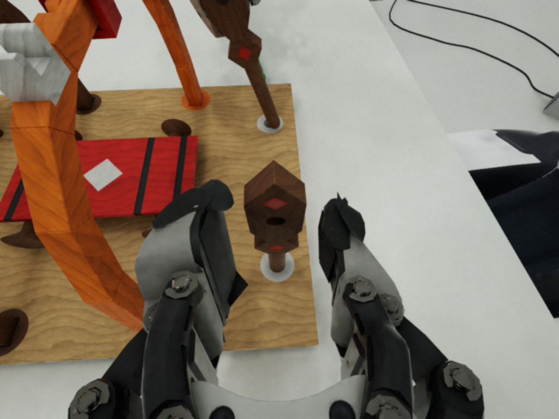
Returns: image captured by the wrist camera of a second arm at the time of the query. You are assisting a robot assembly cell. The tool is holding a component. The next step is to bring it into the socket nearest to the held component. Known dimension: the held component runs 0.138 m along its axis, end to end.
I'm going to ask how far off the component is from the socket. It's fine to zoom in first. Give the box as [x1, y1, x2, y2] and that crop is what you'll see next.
[230, 70, 330, 170]
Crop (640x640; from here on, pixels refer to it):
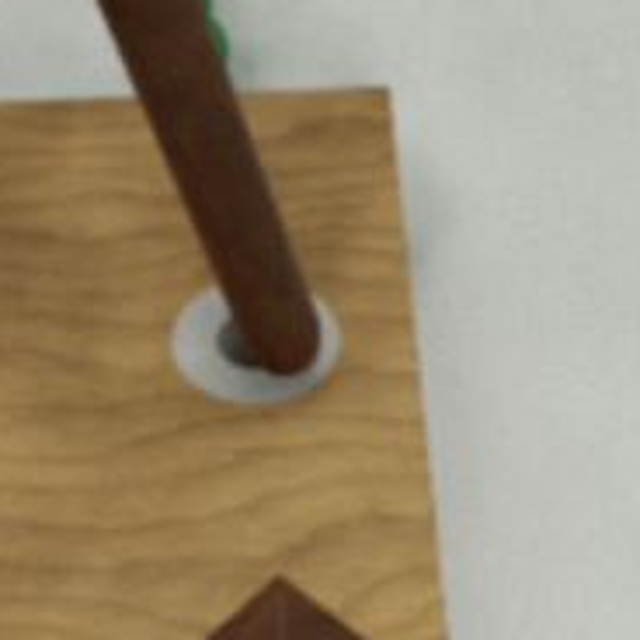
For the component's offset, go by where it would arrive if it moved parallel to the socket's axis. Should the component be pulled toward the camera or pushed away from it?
pushed
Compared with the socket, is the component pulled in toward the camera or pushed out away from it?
Pulled in
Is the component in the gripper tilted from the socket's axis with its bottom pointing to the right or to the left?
right
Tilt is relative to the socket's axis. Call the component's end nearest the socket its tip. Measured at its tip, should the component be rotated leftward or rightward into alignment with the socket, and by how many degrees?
Leftward, 15°
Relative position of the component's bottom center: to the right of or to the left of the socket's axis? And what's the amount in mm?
5 mm right
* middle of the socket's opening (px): [255, 339]
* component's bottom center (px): [290, 353]
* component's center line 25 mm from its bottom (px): [236, 218]
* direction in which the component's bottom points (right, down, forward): [0.26, 0.43, 0.86]
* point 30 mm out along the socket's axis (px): [248, 169]
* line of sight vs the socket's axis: 44 degrees
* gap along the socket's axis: 3 mm
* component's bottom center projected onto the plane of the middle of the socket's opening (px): [290, 371]
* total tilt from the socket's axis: 15 degrees
